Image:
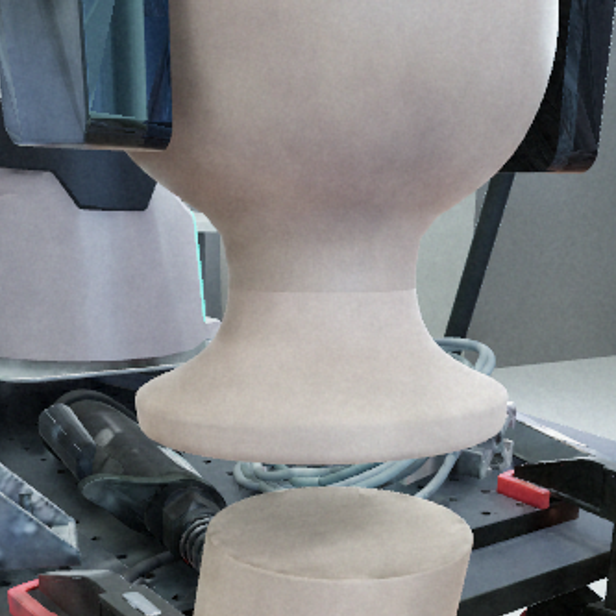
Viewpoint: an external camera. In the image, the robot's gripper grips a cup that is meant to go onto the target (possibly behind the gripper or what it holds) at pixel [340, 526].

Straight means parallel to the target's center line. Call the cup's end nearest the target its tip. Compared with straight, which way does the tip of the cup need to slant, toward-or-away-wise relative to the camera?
Away from the camera
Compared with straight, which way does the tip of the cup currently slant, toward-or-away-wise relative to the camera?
Toward the camera
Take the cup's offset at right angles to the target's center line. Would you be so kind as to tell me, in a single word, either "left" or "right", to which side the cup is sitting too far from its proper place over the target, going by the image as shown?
left
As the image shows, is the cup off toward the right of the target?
No
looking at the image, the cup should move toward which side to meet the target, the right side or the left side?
the right side
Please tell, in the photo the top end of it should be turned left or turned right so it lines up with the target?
right
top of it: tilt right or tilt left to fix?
right
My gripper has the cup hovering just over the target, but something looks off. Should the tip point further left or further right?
Further left.
